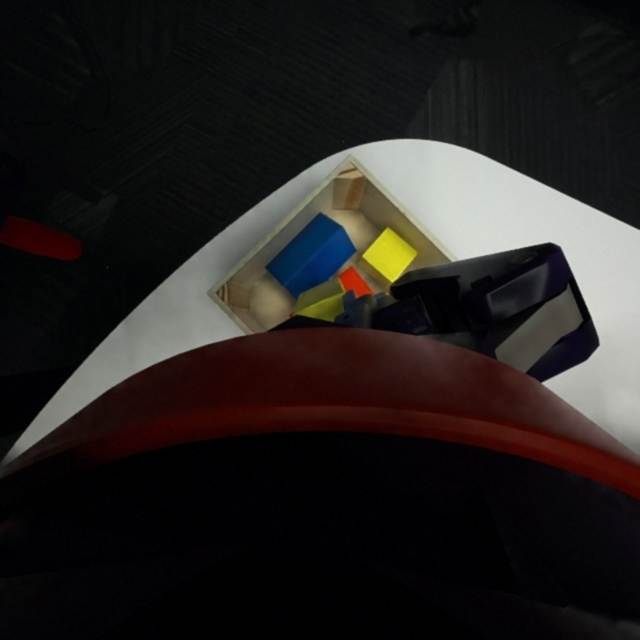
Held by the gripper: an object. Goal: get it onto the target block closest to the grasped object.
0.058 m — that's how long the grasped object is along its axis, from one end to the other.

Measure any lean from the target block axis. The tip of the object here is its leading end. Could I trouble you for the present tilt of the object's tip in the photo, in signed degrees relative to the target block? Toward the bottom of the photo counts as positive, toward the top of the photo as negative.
-16°
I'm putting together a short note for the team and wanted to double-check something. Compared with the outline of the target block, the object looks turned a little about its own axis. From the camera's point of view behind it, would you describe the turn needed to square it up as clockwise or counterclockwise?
Counterclockwise
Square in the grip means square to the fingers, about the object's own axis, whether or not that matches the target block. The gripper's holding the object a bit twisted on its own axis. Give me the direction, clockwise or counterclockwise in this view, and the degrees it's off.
Clockwise, 5°
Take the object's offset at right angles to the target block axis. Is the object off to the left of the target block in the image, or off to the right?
It's off to the left.
